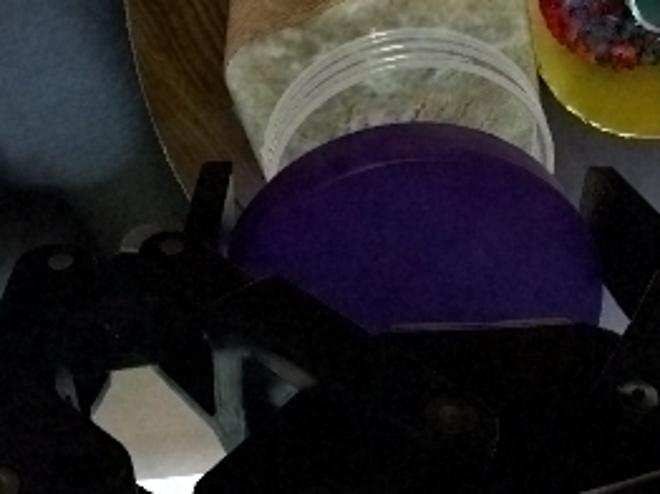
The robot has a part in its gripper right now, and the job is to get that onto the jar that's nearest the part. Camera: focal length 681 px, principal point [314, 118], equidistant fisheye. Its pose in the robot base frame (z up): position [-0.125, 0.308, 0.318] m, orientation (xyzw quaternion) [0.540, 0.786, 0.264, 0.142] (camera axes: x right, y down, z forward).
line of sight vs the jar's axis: 42°
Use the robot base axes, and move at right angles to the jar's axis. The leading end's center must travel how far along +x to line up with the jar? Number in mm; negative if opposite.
-3.5
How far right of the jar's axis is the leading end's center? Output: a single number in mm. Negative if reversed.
-9.2
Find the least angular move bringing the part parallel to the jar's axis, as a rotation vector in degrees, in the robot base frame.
[-7, 12, 0]
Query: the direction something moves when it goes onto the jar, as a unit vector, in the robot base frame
[0.00, 0.00, -1.00]
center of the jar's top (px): [416, 190]
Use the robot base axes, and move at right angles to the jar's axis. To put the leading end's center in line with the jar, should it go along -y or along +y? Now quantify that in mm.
8.8 mm +y
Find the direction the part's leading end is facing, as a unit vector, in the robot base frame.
[0.21, 0.12, -0.97]
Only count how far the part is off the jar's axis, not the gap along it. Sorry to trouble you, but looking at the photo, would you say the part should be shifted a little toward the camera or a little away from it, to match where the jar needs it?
away
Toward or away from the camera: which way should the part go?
Away from the camera
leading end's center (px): [407, 300]
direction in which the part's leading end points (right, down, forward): [-0.03, -0.36, 0.93]
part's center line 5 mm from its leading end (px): [410, 312]
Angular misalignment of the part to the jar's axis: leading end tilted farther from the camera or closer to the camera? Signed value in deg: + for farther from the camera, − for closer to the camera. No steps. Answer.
14
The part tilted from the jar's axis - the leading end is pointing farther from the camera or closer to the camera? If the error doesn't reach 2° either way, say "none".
farther
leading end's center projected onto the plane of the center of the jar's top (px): [384, 192]
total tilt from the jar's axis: 14°
